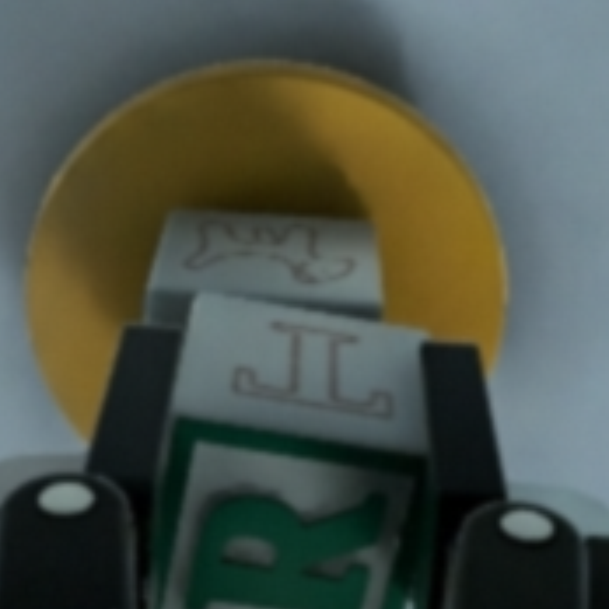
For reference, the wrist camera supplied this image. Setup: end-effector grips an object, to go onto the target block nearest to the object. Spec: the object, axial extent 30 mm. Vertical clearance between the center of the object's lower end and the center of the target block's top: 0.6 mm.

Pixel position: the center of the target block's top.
(258, 406)

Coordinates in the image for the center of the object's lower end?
(292, 413)

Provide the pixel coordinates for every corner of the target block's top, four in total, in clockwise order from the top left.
(144, 289), (386, 304), (366, 516), (133, 505)

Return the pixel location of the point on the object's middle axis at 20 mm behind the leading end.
(287, 501)

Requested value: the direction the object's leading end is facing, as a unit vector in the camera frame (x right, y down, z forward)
[-0.06, -0.28, 0.96]

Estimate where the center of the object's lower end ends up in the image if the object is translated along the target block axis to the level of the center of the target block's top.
(292, 410)

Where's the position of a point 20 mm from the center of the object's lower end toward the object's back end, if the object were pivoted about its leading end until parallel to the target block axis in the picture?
(288, 497)

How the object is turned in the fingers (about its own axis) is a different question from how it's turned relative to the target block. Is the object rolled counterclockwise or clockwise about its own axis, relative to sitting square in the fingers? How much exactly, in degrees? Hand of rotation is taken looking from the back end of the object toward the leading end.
7° clockwise

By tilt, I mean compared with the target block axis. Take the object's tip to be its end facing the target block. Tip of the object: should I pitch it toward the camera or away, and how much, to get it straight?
Away, 2°

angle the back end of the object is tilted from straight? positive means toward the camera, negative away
-2°

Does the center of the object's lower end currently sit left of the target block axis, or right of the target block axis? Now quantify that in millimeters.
4.4 mm right

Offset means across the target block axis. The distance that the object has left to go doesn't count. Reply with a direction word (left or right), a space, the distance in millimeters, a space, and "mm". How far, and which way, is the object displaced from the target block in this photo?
right 4.4 mm

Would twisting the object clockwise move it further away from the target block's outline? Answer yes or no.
Yes

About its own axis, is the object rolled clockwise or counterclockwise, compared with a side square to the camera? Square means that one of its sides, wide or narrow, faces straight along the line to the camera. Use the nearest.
Clockwise
